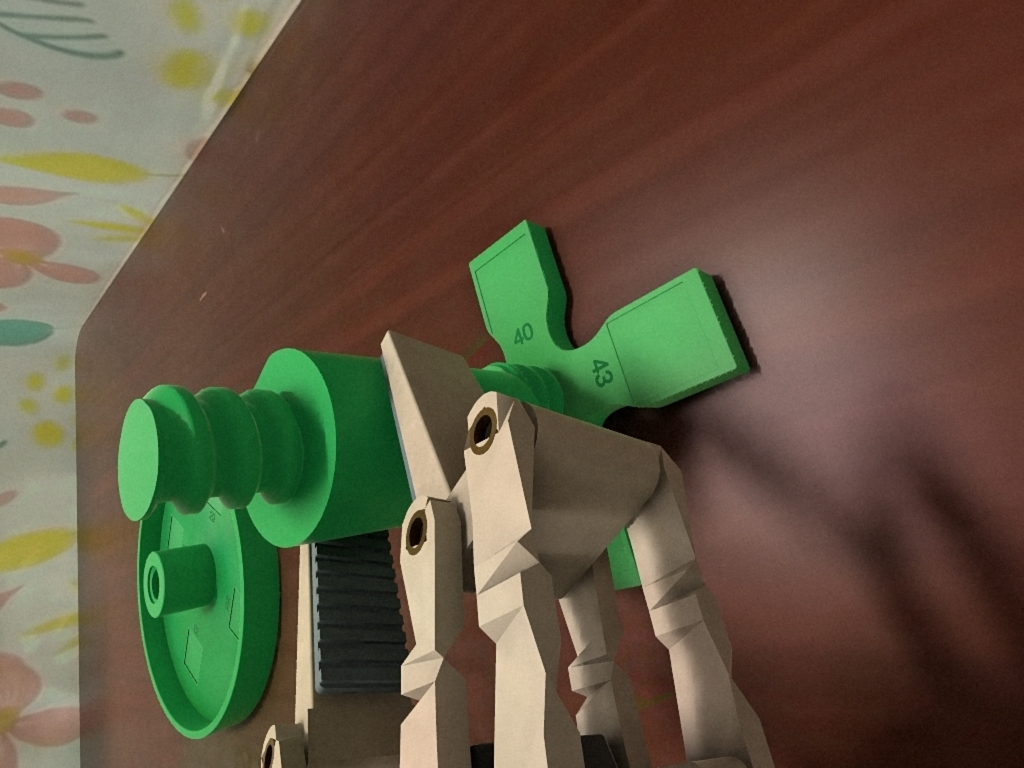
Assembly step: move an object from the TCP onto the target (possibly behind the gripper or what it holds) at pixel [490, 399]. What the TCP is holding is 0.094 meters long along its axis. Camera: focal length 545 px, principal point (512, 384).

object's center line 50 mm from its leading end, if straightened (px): (348, 445)
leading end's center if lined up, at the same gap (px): (483, 399)
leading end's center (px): (492, 439)
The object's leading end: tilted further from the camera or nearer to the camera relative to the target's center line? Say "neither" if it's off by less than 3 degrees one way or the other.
neither
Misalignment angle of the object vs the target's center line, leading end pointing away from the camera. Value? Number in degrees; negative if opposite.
1
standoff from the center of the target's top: 0.0030 m
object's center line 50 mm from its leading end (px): (350, 444)
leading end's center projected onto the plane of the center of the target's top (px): (498, 438)
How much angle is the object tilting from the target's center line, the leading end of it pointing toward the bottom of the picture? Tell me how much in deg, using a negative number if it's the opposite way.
0
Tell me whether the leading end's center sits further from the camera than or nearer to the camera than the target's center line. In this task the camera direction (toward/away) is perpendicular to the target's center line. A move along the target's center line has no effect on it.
nearer
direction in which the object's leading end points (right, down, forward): [0.64, 0.05, 0.76]
